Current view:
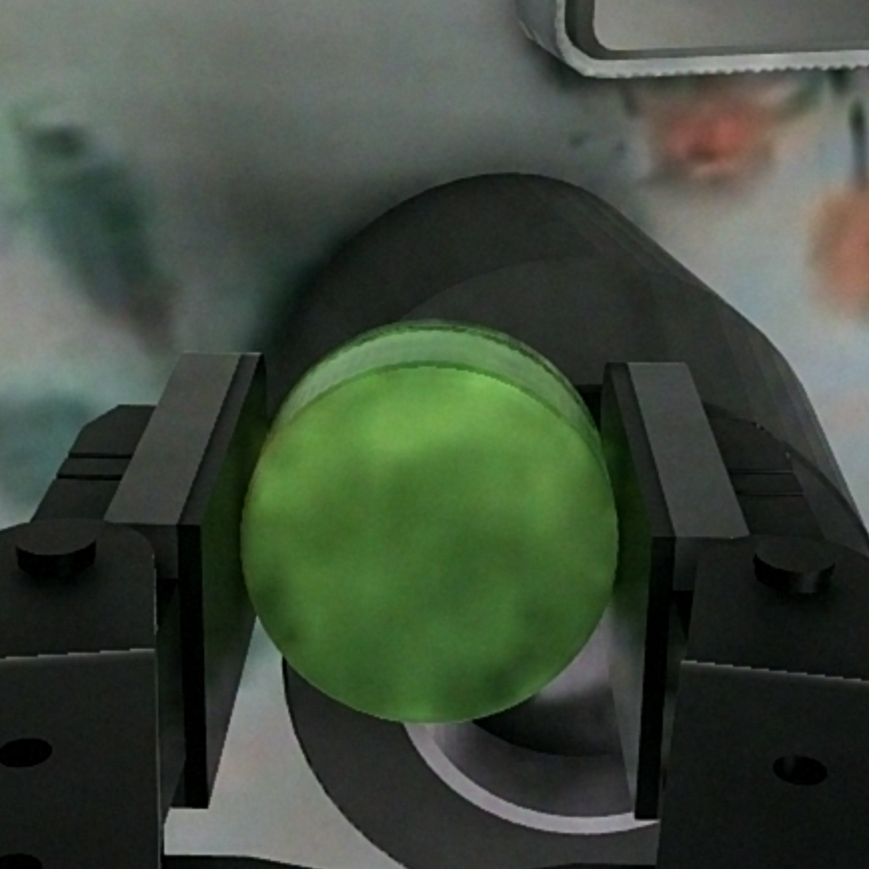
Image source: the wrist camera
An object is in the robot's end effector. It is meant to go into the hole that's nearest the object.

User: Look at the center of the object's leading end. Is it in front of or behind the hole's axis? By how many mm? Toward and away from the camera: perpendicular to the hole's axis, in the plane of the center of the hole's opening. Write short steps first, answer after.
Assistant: Leading end at [433, 490], hole at [588, 670]
Gap along the axis ≈ 3.8 mm
Pushed straight in, it lands at [434, 471]
Its miss has a component of 204.8 px toward the viewer
Scale that way ≈ 9.74 px/mm
Offset = 204.8 / 9.74 = 21.0 mm
Answer: 21.0 mm in front
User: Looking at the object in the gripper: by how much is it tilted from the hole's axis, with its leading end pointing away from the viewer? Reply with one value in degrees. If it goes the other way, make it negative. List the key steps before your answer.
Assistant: If it were straight, the object would be seen about 26° from end-on
It's seen about 16° from end-on
Its tail end leans 26 - 16 = 10° toward the viewer, so its leading end points away from the viewer
Answer: +10
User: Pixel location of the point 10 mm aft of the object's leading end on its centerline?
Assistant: [430, 523]
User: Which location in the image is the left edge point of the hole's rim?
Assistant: [412, 676]
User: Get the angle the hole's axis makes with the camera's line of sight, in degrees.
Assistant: 32
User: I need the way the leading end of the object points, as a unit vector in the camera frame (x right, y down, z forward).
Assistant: [0.01, -0.18, 0.98]
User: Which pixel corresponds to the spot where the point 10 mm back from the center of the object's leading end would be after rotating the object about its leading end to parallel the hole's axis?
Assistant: [431, 544]
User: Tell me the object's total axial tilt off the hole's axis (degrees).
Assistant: 10
